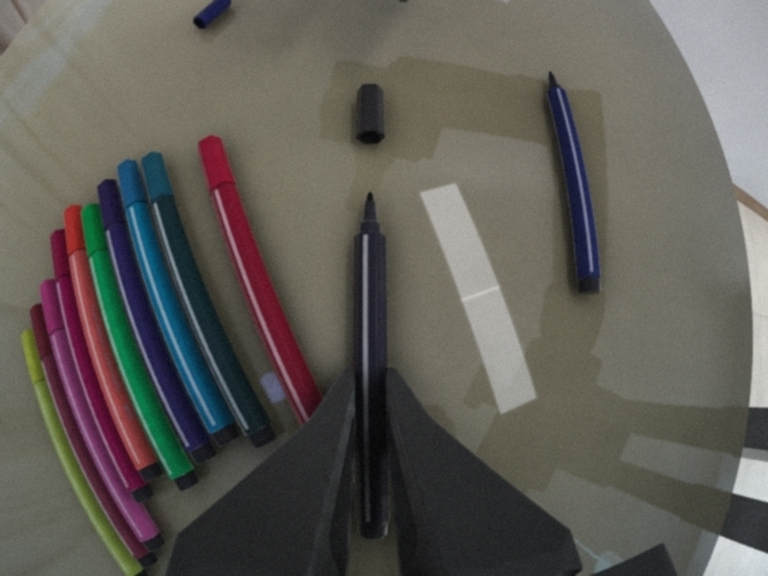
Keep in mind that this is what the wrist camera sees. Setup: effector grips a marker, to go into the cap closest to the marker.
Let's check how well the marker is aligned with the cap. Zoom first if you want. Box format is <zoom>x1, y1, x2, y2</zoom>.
<zoom>250, 60, 480, 290</zoom>
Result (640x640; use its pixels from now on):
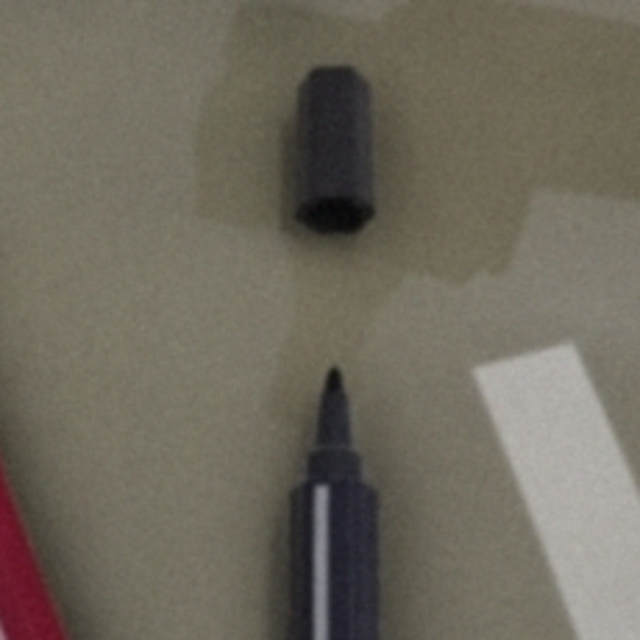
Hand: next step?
It's lined up and straight, so guide it straight in.
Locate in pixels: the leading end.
(334, 365)
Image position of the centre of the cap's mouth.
(335, 215)
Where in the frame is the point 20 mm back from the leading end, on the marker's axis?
(333, 508)
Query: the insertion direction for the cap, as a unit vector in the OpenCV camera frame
[-0.02, -0.98, 0.20]
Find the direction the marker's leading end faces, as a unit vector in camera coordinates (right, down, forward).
[-0.01, -0.97, 0.22]
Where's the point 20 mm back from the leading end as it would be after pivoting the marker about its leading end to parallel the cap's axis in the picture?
(336, 510)
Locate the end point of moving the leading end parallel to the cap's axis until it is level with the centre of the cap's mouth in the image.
(332, 212)
